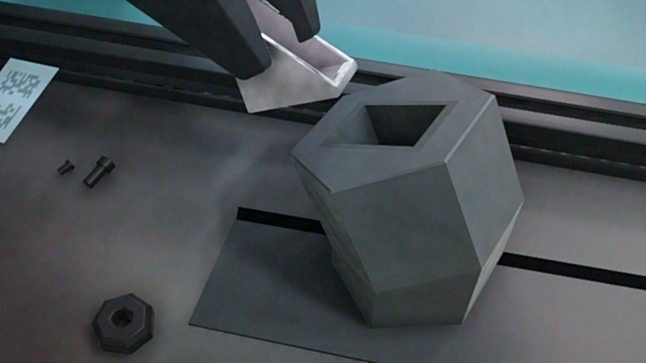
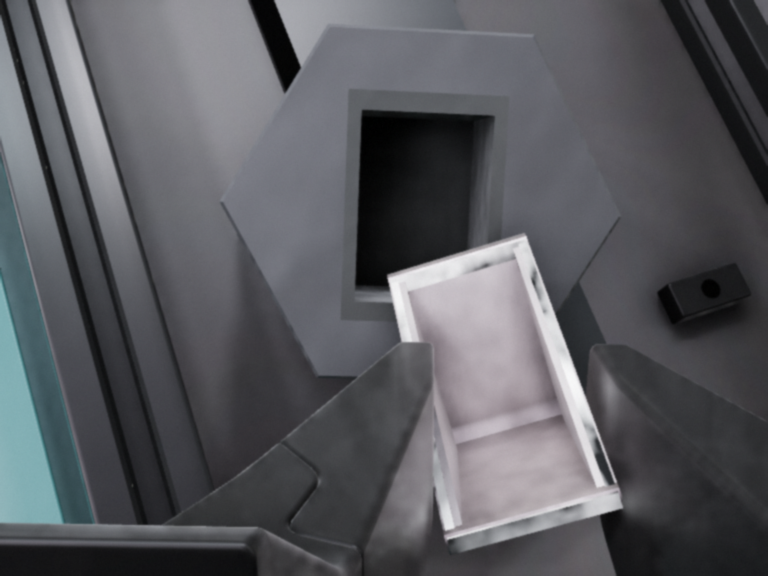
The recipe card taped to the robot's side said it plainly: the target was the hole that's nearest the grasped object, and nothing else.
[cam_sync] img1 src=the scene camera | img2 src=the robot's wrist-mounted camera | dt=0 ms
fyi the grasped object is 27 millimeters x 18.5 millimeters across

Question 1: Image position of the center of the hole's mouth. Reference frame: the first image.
(387, 124)
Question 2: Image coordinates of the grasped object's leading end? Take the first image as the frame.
(304, 91)
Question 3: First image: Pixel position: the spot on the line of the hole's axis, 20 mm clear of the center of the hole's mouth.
(363, 61)
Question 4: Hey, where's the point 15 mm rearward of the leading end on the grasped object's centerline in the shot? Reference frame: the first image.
(286, 39)
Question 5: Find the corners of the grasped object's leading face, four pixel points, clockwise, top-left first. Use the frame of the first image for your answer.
(272, 86), (358, 69), (340, 96), (248, 113)
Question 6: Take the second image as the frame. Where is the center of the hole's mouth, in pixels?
(424, 209)
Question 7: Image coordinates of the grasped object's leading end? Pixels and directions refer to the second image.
(484, 349)
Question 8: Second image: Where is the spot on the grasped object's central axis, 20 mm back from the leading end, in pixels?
(494, 387)
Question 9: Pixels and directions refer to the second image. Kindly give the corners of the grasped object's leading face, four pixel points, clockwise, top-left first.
(388, 273), (523, 232), (580, 425), (447, 462)
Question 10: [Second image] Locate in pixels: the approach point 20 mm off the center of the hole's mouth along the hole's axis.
(442, 217)
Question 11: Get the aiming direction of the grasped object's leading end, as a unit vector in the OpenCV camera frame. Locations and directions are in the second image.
[0.06, -0.14, 0.99]
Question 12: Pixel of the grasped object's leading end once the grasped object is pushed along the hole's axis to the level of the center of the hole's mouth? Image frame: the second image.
(466, 328)
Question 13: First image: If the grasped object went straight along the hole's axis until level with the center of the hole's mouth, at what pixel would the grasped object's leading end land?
(324, 137)
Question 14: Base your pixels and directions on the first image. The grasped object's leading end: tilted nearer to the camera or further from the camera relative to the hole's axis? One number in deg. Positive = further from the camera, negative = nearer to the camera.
-6
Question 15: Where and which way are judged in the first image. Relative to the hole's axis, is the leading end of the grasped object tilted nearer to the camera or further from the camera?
Nearer
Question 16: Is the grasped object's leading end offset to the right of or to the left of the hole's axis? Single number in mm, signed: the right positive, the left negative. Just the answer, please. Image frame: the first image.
-18
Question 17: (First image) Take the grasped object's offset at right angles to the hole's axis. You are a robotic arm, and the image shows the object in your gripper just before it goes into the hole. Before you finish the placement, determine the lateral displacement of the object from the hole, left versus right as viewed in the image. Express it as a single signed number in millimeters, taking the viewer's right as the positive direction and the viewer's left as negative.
-18 mm
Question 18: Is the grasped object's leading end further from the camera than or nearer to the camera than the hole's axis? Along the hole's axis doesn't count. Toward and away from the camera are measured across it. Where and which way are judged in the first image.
Further
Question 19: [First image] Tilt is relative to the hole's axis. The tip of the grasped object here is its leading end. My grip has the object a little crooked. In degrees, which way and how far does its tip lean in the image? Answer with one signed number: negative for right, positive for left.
5°
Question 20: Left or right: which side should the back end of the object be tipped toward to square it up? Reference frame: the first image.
Left
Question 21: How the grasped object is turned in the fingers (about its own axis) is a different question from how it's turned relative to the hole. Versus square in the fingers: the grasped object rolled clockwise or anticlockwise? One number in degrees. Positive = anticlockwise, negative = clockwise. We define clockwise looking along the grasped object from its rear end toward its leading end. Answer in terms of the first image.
17
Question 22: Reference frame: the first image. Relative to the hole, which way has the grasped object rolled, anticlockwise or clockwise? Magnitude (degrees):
Anticlockwise, 20°
